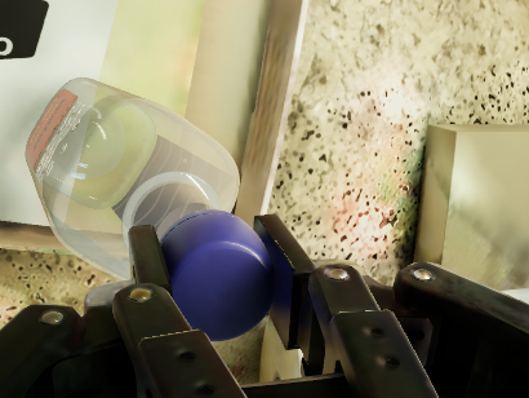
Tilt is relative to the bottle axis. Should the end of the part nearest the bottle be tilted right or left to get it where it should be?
left
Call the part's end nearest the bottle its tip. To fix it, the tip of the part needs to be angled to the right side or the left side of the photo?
It needs to be angled to the left side.
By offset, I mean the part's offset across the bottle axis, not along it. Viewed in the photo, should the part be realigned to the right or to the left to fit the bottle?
Left
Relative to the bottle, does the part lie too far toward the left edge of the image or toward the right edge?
It lies too far toward the right edge.
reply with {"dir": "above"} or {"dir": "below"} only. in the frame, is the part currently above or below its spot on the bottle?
{"dir": "below"}
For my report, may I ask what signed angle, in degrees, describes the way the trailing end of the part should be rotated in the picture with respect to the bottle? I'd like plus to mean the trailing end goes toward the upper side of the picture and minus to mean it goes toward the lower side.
+5°
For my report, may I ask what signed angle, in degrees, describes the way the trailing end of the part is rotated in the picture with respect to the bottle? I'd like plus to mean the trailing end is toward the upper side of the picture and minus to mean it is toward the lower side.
-5°
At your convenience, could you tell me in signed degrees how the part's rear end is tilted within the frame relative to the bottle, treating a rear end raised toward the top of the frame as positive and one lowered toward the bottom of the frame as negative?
-5°
